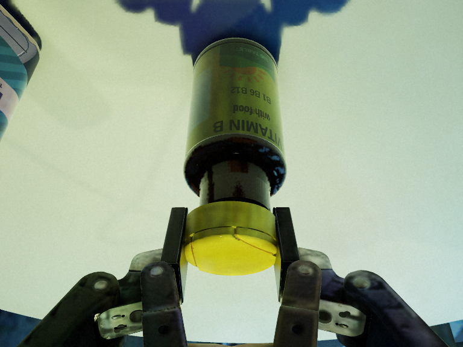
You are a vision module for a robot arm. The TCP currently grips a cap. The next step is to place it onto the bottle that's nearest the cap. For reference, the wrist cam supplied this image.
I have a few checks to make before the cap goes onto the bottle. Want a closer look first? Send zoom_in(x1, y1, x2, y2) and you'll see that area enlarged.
zoom_in(160, 170, 320, 330)
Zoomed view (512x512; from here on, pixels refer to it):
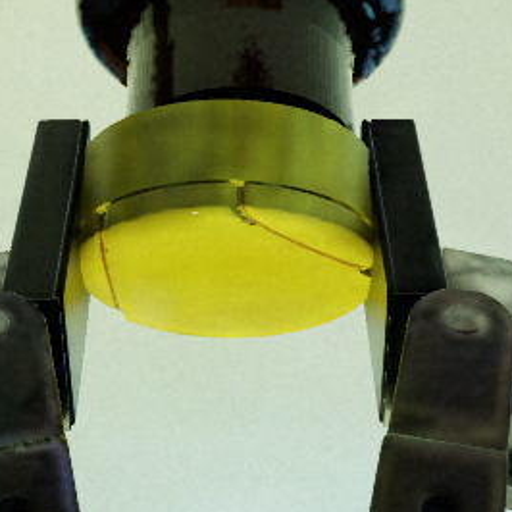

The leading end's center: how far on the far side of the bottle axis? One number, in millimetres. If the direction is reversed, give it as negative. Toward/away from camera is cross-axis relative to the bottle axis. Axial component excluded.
-1.1

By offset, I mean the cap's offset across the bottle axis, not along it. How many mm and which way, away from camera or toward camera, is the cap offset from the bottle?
1.1 mm toward the camera.

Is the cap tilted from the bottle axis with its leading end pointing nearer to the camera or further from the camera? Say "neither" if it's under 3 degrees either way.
Nearer

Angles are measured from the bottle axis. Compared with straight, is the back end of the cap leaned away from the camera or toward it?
Away from the camera
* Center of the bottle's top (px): [239, 155]
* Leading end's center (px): [227, 170]
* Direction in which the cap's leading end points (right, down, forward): [0.01, -0.84, 0.55]
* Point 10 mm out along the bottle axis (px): [239, 218]
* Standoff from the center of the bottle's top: 3.2 mm
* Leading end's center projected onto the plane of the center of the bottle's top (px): [227, 151]
